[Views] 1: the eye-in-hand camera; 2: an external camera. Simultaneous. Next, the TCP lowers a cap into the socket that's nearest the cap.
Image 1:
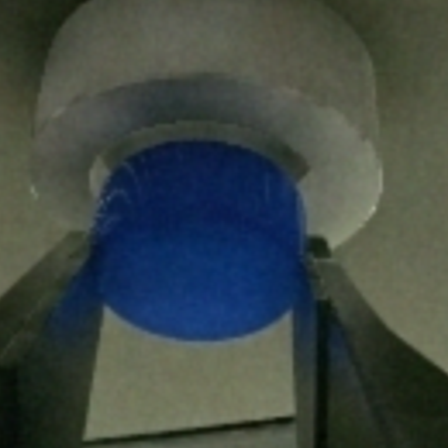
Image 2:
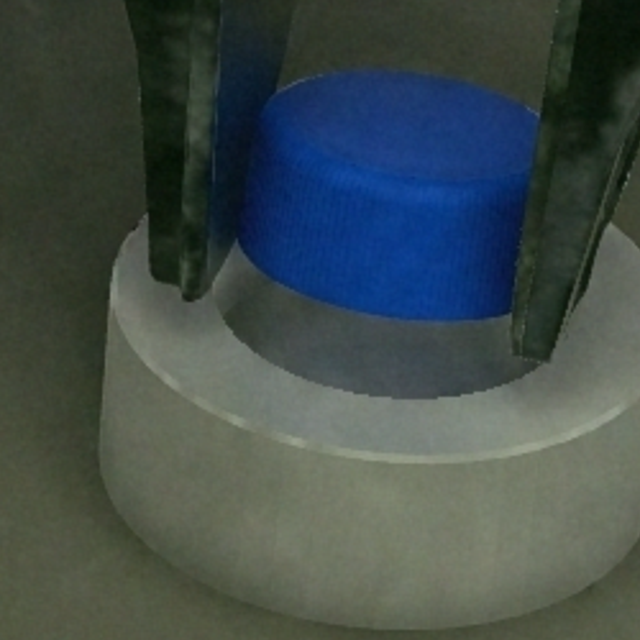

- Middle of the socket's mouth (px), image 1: [203, 191]
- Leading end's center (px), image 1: [200, 215]
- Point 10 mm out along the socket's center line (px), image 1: [199, 248]
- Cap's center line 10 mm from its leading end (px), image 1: [197, 267]
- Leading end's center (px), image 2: [397, 253]
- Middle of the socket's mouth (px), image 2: [393, 296]
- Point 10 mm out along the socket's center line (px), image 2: [402, 209]
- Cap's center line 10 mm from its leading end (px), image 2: [411, 158]
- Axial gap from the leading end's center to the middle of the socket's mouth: 4.6 mm
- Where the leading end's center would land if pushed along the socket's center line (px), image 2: [393, 293]
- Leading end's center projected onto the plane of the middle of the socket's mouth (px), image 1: [202, 190]
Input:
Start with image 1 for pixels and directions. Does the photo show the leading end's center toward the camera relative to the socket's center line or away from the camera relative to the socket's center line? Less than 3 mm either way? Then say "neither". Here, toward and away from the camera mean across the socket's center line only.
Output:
neither
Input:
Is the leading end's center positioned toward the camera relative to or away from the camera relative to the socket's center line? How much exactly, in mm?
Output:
0.5 mm toward
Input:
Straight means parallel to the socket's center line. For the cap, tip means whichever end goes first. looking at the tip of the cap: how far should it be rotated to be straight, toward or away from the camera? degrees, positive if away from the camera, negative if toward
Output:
-10.3°
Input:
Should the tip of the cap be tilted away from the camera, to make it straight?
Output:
No
